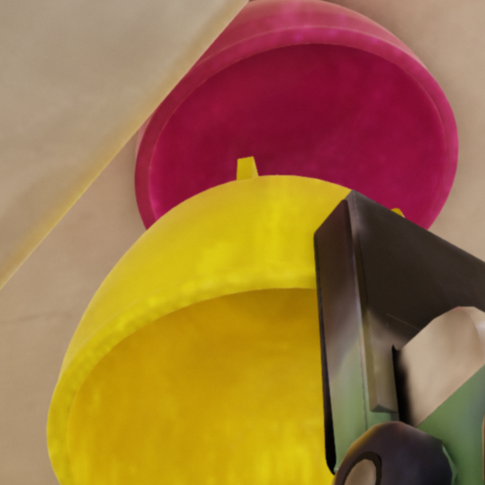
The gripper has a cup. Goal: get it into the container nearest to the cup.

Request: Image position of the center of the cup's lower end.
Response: [275, 268]
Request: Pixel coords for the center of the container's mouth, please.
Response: [302, 178]
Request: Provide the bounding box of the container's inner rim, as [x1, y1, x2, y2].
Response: [148, 44, 447, 293]
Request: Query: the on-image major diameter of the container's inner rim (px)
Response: 303
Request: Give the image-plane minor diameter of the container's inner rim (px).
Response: 241
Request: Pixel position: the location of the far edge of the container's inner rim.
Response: [330, 286]
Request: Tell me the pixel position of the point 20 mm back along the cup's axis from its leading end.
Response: [278, 363]
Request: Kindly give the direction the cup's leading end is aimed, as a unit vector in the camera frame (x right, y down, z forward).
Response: [-0.08, -0.55, 0.83]
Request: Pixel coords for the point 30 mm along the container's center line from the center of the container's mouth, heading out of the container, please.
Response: [337, 291]
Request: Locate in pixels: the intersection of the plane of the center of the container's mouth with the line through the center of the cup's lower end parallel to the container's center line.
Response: [254, 182]
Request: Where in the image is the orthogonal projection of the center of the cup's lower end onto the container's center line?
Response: [328, 262]
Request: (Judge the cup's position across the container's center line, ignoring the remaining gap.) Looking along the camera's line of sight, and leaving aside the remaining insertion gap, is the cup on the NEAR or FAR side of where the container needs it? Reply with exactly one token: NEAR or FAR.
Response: NEAR
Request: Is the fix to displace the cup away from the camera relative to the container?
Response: Yes
